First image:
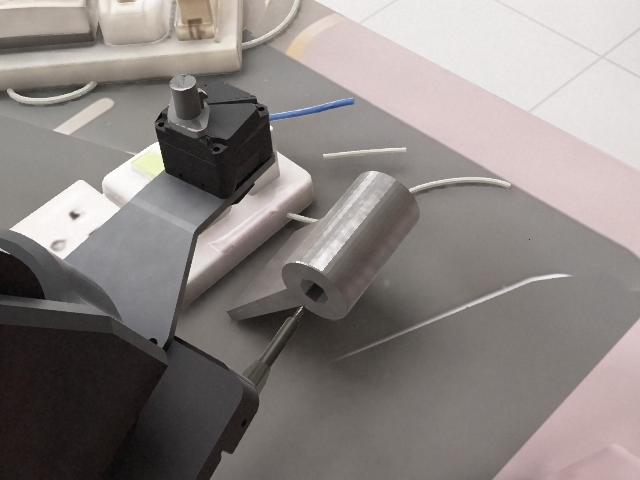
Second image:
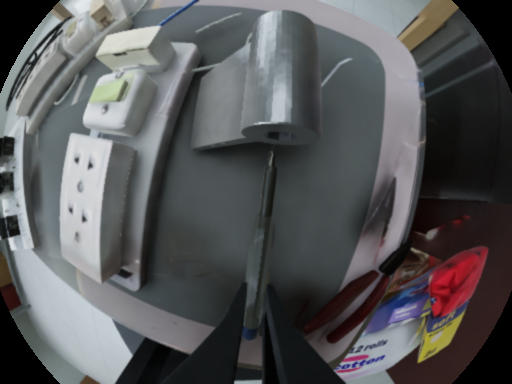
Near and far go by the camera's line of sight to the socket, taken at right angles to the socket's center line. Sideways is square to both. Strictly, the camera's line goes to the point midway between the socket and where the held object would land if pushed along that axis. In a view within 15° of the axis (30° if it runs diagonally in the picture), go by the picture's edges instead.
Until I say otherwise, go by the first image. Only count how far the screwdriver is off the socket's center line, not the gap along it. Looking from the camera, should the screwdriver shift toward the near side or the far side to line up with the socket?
Near side

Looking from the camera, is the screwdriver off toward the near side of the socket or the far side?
Far side

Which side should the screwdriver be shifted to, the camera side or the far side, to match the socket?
The camera side, 6.1 mm.

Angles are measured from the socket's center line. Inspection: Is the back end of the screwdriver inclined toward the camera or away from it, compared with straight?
The back end is inclined 10° away from the camera.

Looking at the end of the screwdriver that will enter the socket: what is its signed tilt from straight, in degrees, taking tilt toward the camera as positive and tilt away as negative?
10°

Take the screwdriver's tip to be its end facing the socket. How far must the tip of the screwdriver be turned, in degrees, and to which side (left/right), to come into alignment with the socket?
4 degrees, right

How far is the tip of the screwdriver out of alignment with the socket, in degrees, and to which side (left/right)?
4 degrees, left
